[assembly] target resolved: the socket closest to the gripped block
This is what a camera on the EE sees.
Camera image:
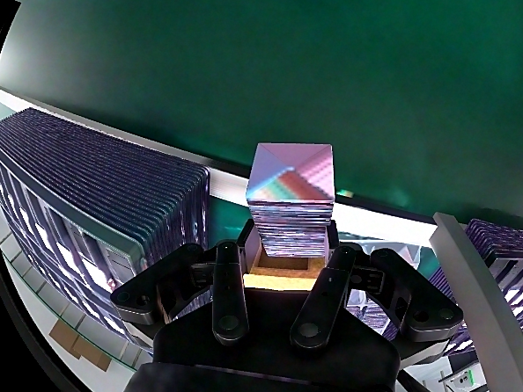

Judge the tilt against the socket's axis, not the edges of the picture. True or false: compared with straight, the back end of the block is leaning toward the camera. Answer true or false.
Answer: true
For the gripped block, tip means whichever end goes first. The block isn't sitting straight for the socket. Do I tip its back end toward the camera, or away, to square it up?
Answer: Away
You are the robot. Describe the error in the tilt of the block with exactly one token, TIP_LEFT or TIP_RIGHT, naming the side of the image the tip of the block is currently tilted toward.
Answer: TIP_RIGHT
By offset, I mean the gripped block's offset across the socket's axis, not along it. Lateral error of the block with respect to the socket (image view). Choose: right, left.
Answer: Right
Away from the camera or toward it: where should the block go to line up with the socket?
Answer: Toward it
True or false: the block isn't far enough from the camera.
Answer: False
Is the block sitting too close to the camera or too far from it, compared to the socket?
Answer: Too far
